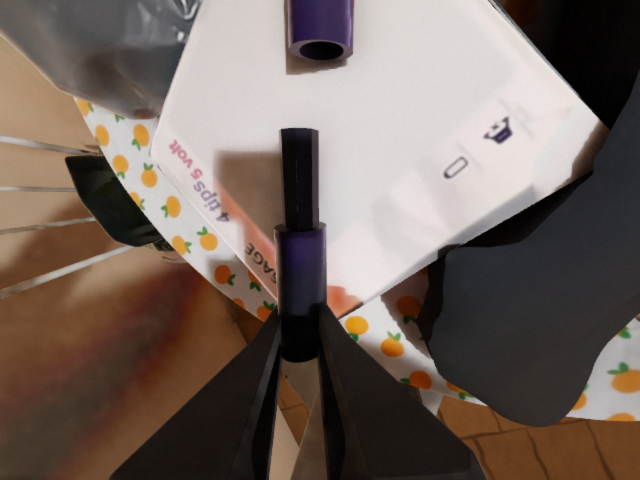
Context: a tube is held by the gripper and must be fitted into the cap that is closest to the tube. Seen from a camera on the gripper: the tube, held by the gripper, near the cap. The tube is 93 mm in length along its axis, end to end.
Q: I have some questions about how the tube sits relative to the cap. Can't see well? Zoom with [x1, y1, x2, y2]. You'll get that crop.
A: [150, 0, 440, 290]
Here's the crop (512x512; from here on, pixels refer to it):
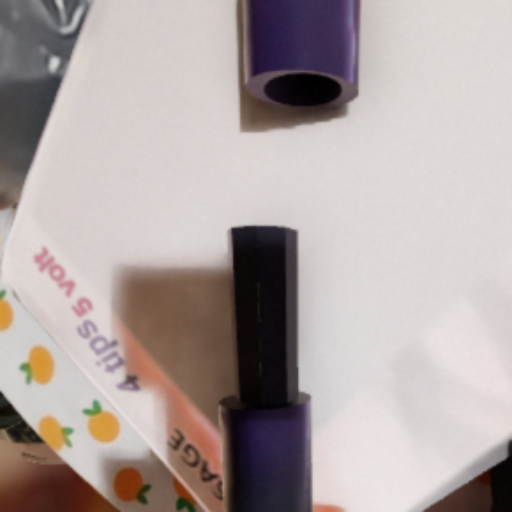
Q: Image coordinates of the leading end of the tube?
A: [262, 230]
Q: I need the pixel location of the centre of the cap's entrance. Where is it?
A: [302, 90]
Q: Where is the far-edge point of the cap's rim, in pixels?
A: [301, 106]
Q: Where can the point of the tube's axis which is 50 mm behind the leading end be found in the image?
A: [268, 467]
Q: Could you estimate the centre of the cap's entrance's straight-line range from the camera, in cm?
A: 9.6 cm
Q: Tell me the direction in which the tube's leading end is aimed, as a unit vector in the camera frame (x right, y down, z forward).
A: [0.00, -0.95, -0.31]
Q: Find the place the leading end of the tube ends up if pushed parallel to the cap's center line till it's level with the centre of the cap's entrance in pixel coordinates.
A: [257, 78]
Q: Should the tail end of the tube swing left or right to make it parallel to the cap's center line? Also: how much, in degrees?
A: 0°
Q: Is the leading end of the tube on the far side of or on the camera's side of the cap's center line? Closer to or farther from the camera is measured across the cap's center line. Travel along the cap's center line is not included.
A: camera's side
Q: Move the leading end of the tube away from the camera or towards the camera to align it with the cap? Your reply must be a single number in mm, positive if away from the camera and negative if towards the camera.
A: 4.6
